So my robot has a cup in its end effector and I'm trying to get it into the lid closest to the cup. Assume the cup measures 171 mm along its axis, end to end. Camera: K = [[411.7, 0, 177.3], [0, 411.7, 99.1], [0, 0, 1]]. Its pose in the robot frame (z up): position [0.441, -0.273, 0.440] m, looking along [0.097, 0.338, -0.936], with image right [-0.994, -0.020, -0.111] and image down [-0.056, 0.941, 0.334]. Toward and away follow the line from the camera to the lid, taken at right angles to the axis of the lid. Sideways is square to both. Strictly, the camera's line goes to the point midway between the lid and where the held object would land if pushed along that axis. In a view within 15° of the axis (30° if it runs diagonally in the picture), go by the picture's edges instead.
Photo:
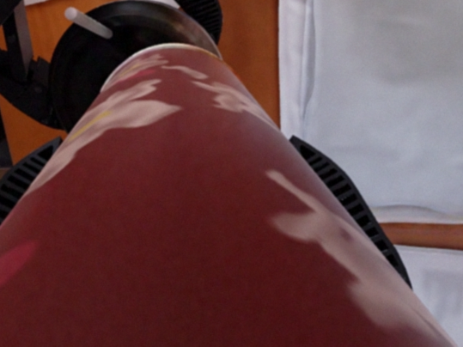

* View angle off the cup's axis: 22°
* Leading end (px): (174, 114)

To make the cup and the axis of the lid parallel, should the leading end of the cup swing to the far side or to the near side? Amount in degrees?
Near side, 3°

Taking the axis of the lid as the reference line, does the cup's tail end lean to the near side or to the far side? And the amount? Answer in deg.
Near side, 3°
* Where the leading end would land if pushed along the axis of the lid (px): (178, 101)

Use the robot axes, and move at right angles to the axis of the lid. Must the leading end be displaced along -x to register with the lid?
No

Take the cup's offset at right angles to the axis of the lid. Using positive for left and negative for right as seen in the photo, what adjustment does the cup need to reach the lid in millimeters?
+20.0 mm

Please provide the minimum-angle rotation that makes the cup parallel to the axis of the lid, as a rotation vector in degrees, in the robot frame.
[0, 7, 0]
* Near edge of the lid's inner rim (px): (163, 33)

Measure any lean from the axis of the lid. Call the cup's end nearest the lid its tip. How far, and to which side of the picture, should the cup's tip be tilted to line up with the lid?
7° to the right

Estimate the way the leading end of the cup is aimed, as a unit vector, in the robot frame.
[0.13, 0.00, -0.99]
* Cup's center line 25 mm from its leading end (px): (174, 138)
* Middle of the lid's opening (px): (133, 98)

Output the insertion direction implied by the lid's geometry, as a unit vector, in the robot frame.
[0.00, 0.00, -1.00]
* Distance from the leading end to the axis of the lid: 21.8 mm
